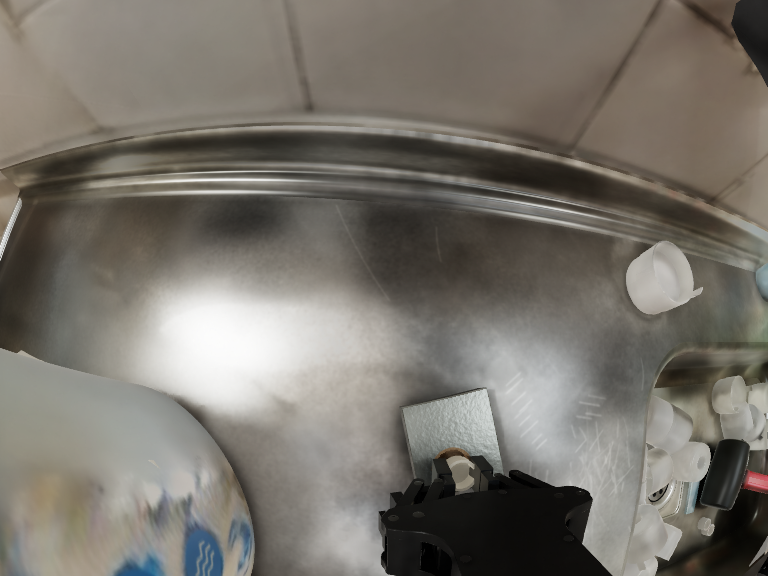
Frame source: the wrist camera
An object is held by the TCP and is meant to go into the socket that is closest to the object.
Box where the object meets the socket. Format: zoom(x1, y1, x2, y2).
zoom(400, 410, 500, 510)
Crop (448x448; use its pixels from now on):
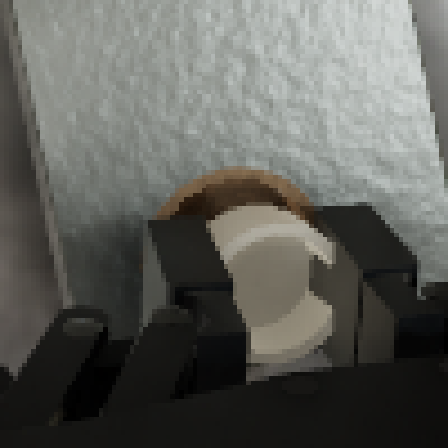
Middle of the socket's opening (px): [234, 256]
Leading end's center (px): [250, 270]
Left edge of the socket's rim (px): [154, 262]
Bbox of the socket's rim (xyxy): [154, 179, 313, 332]
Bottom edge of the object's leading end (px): [249, 336]
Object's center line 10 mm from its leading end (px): [268, 287]
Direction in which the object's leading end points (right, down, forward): [-0.02, 0.30, 0.95]
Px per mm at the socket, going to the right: 7.4
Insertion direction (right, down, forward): [-0.02, 0.31, 0.95]
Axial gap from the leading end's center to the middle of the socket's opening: 1.2 mm
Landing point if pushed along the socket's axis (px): [248, 268]
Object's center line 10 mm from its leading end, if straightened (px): [268, 286]
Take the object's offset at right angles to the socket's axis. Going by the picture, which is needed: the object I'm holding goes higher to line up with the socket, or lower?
higher
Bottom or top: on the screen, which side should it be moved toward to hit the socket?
top
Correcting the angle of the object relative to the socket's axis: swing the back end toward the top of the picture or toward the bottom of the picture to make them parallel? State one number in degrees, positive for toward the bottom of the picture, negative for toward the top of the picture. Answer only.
-1
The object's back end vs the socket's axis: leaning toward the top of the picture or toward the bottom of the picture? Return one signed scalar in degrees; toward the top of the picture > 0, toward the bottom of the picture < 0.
-1
